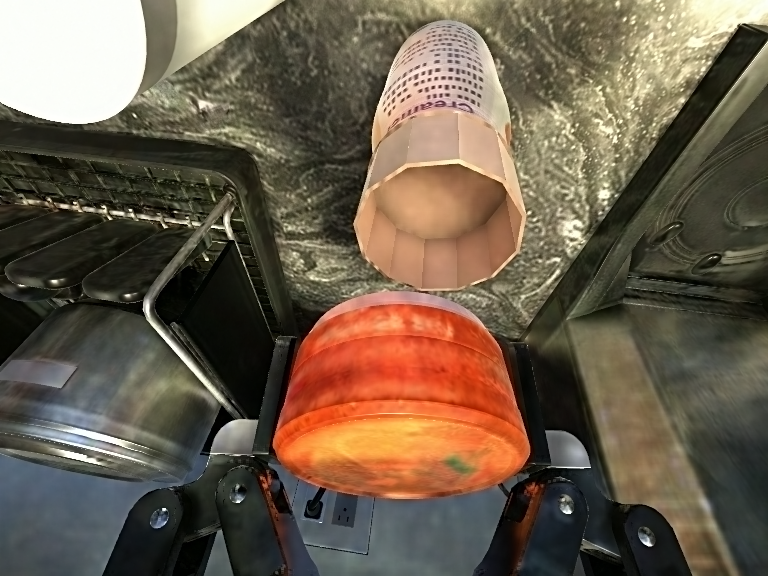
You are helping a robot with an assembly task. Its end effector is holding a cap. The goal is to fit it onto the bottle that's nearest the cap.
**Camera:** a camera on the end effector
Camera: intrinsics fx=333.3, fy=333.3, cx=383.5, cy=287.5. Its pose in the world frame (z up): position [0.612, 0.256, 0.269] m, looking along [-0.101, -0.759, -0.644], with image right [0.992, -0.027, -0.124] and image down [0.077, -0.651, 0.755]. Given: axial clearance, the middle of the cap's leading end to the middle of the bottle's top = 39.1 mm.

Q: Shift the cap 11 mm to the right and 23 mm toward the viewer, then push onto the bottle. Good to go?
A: No. Tilt the cap's back end 6 degrees to the left and 4 degrees away from the viewer, pivoting on its leading end. Then make that move, and slide it straight on.

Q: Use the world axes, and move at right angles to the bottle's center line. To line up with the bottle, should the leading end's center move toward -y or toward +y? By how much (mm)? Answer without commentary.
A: 23 mm +y

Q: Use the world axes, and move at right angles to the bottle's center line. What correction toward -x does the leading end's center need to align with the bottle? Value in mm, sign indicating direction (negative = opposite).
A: -11

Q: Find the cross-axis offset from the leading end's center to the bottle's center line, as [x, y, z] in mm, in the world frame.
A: [10.8, 23.3, 0.0]

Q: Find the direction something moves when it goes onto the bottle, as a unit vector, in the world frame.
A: [0.00, 0.00, -1.00]

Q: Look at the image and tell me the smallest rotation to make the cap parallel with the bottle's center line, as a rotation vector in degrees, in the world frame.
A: [4, -6, 0]
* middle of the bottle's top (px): (436, 237)
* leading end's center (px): (398, 353)
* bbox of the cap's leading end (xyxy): [307, 290, 490, 397]
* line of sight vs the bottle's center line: 41 degrees
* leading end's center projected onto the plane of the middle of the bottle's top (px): (406, 276)
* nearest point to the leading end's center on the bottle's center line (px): (433, 319)
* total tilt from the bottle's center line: 7 degrees
